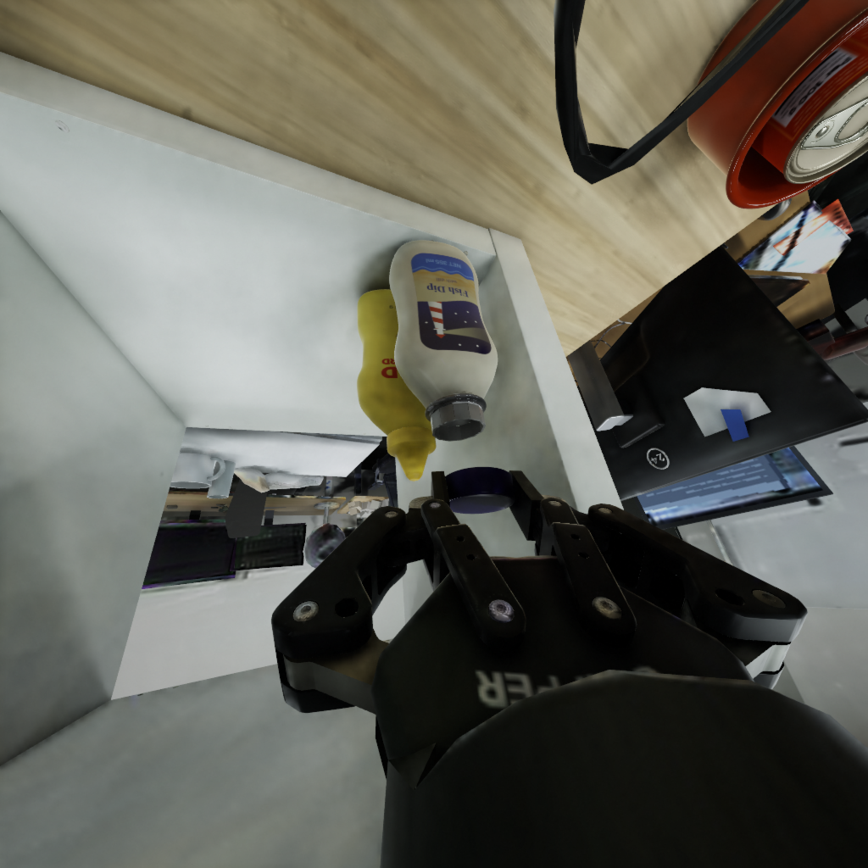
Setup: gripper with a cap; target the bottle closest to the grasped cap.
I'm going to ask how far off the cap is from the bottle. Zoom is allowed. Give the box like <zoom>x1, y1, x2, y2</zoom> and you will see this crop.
<zoom>390, 360, 540, 510</zoom>
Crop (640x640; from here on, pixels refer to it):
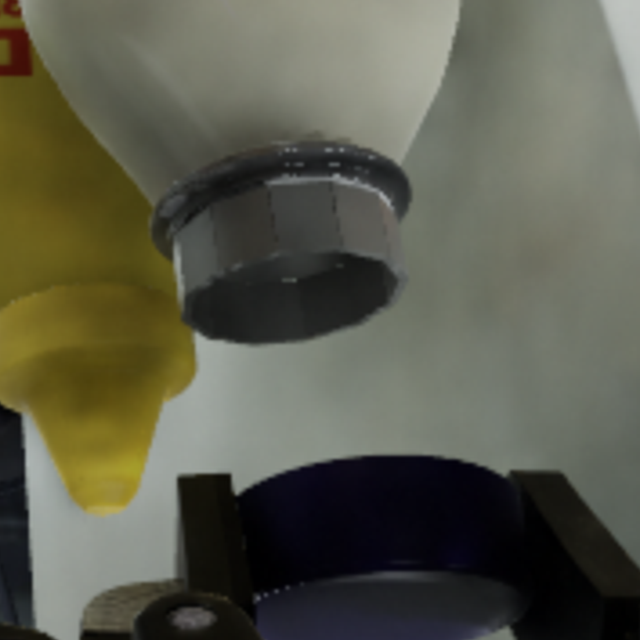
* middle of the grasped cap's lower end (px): (368, 514)
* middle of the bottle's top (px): (293, 300)
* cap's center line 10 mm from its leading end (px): (376, 585)
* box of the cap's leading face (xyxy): [221, 452, 519, 563]
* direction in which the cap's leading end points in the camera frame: [-0.02, -0.86, 0.51]
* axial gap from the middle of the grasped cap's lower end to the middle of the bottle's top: 3.44 cm
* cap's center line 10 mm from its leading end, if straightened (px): (381, 587)
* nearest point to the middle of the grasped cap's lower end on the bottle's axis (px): (330, 524)
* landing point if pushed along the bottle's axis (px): (328, 287)
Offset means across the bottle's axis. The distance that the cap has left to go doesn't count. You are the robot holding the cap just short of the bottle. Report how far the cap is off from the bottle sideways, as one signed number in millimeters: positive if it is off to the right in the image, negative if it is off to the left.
+5.3 mm
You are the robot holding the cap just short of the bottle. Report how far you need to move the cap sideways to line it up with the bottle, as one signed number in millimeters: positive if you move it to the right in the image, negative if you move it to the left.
-5.3 mm
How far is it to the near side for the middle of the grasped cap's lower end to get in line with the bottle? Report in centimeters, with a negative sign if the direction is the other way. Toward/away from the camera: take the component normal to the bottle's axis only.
-0.27
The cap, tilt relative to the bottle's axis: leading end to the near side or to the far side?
far side
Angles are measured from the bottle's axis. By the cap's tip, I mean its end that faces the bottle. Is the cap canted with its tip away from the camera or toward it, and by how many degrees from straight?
Tip away from the camera, 7.2°
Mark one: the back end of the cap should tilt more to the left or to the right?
right
